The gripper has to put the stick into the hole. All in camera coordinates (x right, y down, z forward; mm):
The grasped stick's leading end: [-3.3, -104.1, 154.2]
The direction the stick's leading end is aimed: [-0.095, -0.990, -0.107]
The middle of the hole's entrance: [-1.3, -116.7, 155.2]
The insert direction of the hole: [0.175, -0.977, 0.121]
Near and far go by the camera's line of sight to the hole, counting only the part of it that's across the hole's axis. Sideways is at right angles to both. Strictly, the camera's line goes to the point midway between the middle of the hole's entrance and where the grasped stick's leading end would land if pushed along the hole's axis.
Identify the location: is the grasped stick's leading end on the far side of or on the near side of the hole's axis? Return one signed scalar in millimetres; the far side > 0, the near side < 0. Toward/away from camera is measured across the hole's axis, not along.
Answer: 0.5
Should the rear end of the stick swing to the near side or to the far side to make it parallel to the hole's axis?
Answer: near side
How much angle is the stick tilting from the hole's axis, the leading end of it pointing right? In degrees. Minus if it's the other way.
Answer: -17
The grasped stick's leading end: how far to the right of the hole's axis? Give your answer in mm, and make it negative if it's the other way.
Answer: 0.3
